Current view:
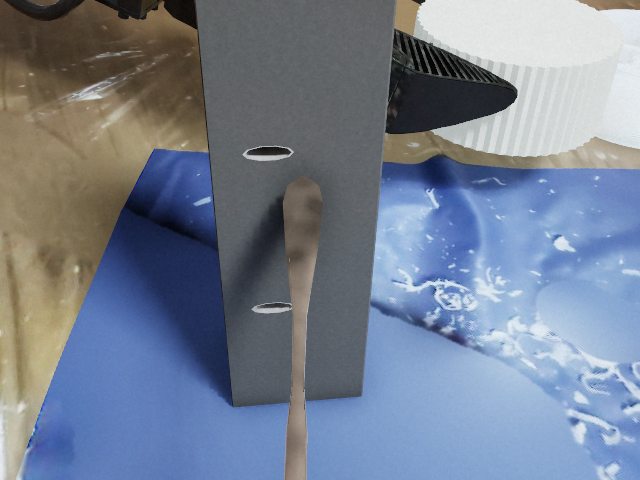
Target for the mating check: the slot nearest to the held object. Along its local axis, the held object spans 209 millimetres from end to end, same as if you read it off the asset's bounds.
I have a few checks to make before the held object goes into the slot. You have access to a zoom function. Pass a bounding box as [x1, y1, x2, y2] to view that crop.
[200, 100, 380, 280]
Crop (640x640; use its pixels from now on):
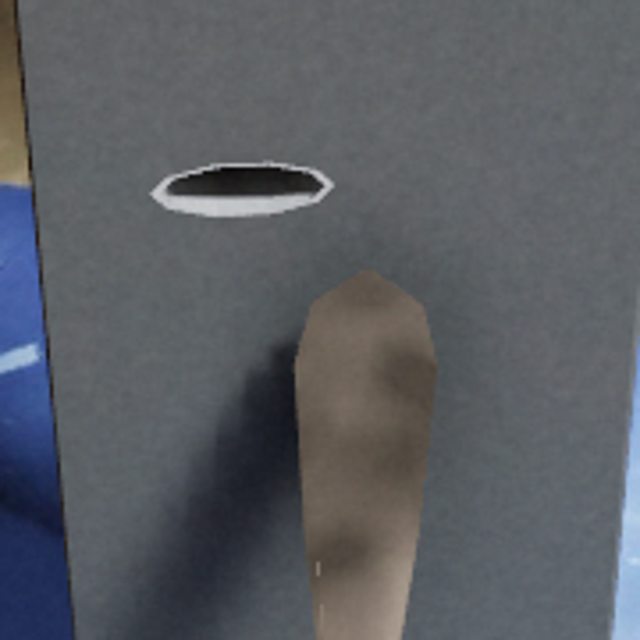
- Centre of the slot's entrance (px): [242, 189]
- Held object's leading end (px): [368, 274]
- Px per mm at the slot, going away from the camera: 12.4
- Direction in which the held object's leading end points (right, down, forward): [0.00, -0.74, 0.68]
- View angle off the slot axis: 33.0°
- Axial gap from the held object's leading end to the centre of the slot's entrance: 2.9 mm
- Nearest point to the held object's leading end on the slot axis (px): [245, 213]
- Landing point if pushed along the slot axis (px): [363, 250]

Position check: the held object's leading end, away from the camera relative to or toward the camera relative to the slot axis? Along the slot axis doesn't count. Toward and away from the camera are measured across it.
Away

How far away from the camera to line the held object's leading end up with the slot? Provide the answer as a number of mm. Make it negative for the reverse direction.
-6.4

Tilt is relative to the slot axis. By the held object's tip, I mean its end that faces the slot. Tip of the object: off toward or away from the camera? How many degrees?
Toward, 6.9°

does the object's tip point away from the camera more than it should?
no

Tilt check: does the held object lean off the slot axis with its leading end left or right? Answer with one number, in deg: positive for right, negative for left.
7.5
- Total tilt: 10.2°
